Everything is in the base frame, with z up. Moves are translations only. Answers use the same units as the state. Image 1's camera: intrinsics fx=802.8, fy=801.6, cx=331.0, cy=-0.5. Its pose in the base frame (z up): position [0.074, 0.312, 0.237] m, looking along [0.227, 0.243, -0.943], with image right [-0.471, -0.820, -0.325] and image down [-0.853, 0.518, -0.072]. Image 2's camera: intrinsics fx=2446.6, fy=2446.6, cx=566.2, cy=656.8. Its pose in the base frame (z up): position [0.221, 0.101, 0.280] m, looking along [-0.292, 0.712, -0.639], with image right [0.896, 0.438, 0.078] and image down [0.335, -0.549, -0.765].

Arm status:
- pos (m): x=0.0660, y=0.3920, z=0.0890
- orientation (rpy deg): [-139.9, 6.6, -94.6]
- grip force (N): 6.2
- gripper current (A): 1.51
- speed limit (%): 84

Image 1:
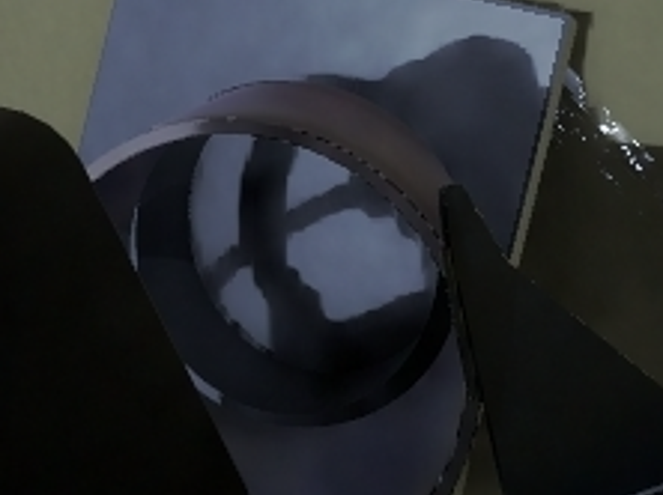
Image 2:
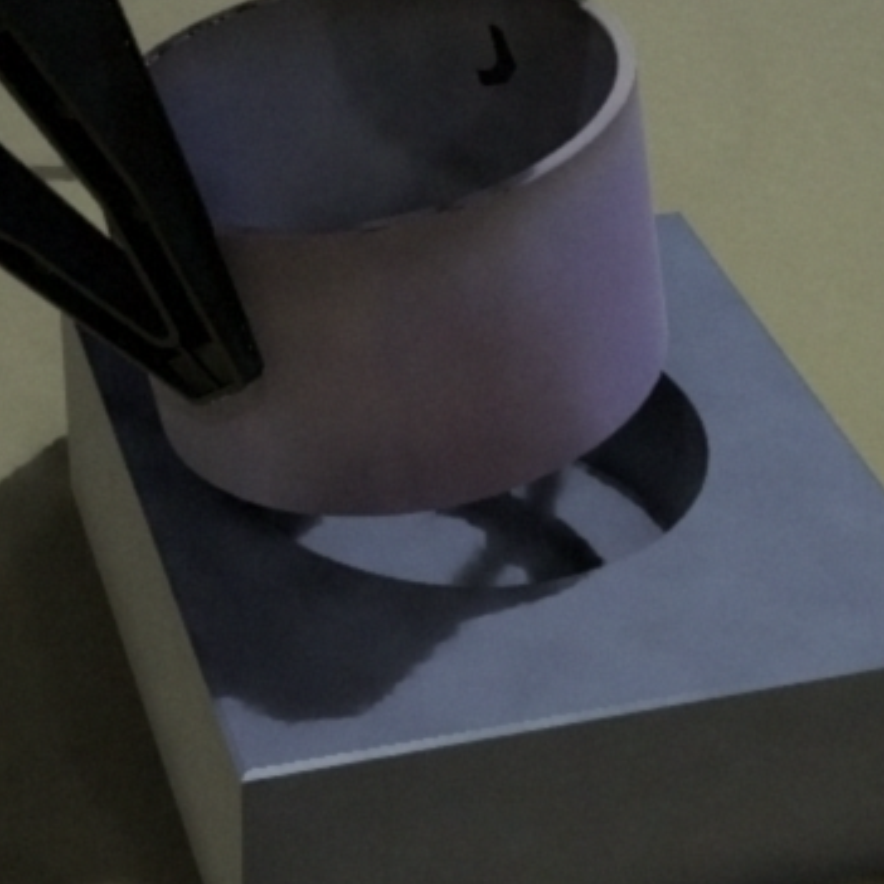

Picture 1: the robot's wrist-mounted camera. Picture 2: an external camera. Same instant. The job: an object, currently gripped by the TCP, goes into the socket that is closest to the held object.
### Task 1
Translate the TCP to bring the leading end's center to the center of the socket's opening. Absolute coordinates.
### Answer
x=0.0707, y=0.4023, z=0.0708

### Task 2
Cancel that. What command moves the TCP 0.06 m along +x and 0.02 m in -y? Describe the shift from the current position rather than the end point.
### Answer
x=0.0600, y=-0.0200, z=0.0000

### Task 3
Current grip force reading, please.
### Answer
6.2 N
